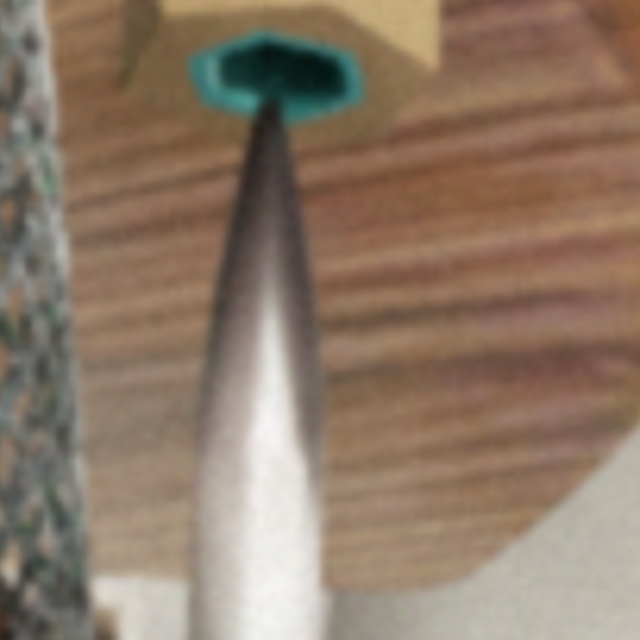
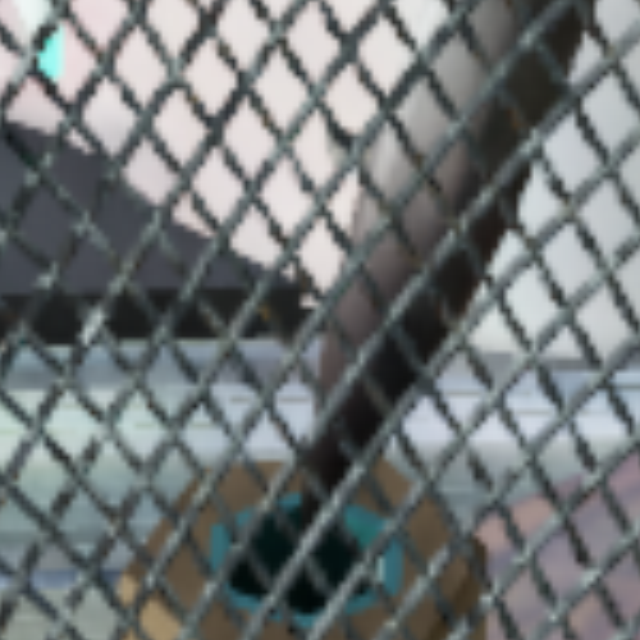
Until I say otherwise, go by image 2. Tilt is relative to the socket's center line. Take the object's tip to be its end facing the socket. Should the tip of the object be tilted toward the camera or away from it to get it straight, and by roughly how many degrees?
Away from the camera, 7°

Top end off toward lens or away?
away

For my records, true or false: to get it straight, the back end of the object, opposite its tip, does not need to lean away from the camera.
True

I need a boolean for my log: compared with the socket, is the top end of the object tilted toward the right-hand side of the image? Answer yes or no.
yes
